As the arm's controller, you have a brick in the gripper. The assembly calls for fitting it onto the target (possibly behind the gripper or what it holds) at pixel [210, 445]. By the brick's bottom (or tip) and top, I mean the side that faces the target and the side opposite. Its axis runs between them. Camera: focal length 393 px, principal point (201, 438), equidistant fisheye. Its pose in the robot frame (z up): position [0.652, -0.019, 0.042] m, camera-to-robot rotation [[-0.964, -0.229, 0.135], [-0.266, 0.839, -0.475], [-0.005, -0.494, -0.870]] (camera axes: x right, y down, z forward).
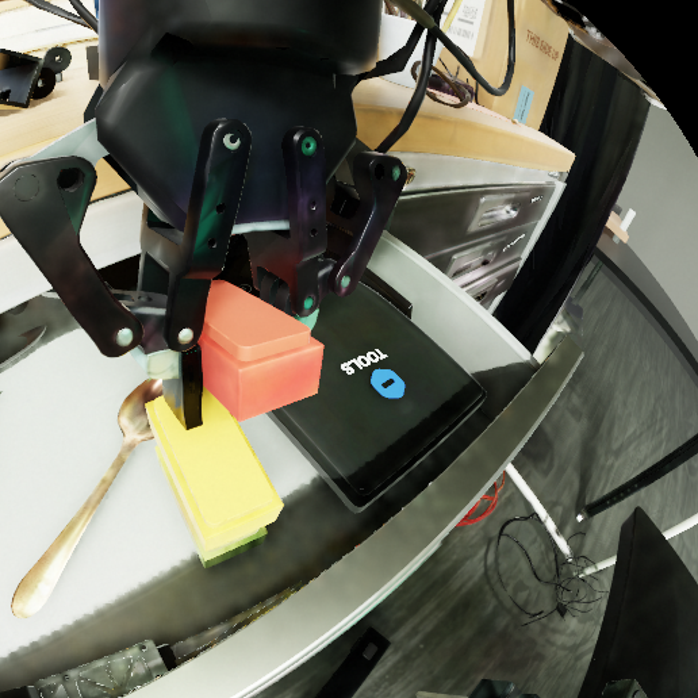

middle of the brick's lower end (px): (231, 364)
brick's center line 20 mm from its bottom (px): (230, 315)
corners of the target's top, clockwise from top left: (150, 399), (211, 377), (278, 497), (208, 528)
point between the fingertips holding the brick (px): (226, 400)
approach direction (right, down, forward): [0.01, 0.49, 0.87]
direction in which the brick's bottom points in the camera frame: [0.05, 0.75, 0.66]
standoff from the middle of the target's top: 16.8 mm
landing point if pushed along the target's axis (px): (228, 390)
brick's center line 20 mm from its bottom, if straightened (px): (234, 326)
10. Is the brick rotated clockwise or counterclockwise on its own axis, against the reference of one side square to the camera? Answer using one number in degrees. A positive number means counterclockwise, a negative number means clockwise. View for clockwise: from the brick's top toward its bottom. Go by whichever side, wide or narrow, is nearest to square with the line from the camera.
30.5
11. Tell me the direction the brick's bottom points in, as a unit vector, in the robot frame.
[-0.13, 0.31, -0.94]
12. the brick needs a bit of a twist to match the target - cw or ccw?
cw
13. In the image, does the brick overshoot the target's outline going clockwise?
No.
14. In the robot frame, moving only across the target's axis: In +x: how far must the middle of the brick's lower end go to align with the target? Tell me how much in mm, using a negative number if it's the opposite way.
0.9
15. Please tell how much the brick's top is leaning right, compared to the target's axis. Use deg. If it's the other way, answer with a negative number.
-3.9
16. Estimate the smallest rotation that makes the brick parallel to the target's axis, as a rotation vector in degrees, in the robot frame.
[-18, -8, 0]
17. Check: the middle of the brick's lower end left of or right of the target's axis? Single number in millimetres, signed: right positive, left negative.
5.9
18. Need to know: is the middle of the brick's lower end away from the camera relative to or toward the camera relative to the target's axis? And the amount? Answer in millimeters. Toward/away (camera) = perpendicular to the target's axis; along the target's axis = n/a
away, 26.2 mm
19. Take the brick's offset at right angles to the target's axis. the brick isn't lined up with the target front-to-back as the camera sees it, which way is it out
back, away from the camera
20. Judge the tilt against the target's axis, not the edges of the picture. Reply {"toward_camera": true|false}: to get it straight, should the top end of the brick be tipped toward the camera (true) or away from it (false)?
{"toward_camera": true}
